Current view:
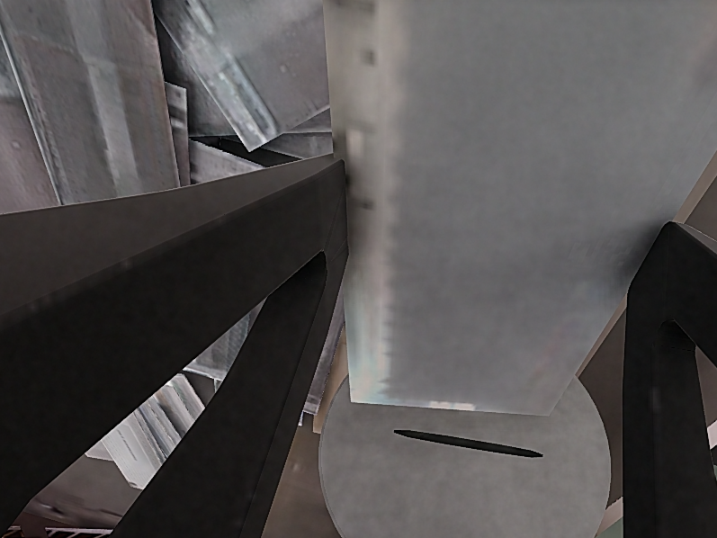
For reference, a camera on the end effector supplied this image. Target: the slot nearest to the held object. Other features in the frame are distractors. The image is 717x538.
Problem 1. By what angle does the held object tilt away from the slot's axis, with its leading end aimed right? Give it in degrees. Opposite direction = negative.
-1
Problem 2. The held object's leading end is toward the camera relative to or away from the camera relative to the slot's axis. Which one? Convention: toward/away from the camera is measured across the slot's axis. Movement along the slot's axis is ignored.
toward
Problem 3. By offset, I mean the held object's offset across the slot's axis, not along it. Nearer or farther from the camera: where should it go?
farther
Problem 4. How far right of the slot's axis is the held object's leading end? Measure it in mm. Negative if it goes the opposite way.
-7.3
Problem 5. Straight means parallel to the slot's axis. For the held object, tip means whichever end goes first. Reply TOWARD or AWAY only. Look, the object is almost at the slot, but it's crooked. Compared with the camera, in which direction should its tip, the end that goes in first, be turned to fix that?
AWAY
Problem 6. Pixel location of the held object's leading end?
(451, 408)
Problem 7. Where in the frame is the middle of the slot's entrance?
(468, 443)
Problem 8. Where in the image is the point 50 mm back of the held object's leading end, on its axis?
(492, 262)
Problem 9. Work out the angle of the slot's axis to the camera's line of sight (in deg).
20°
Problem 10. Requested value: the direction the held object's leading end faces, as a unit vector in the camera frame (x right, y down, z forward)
[-0.14, 0.57, 0.81]
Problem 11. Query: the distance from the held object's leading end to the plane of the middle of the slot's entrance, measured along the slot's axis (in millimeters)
43.5 mm
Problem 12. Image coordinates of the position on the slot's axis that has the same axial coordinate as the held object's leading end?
(489, 386)
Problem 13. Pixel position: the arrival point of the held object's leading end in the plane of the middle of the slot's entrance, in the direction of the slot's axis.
(439, 461)
